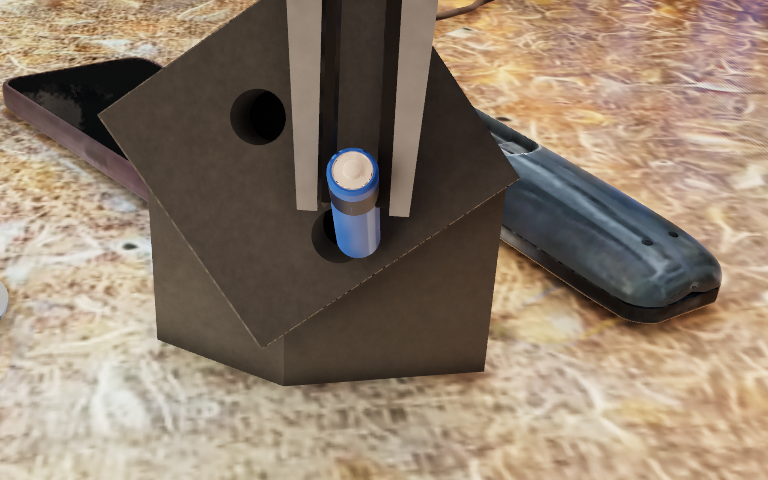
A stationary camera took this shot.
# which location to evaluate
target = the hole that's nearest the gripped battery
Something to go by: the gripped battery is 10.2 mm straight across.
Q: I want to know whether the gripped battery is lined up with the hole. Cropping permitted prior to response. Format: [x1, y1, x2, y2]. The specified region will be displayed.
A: [270, 160, 440, 330]
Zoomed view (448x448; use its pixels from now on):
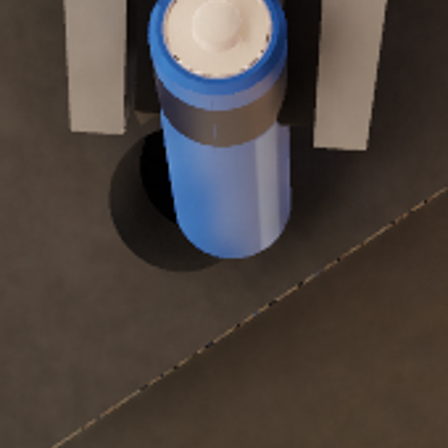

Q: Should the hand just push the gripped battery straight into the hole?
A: Not yet. Tilt the gripped battery's back end 2° to the left and 26° toward the bottom of the picture, pivoting on its leading end. Move the gripped battery 5 mm to the left. Then push it straight in.
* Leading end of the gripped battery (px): (233, 206)
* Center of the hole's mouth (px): (181, 199)
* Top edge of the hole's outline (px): (181, 126)
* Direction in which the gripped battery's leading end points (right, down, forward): [0.00, 0.31, 0.95]
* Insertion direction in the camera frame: [0.05, -0.13, 0.99]
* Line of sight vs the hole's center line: 9°

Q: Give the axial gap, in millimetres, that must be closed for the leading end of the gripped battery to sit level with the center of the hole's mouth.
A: Unclear when looking along the axis: roughly 0 to 18 mm. A look from the side would settle it.
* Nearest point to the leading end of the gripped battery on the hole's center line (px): (179, 203)
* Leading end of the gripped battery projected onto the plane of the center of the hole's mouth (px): (235, 203)
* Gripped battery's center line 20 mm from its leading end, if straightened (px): (215, 239)
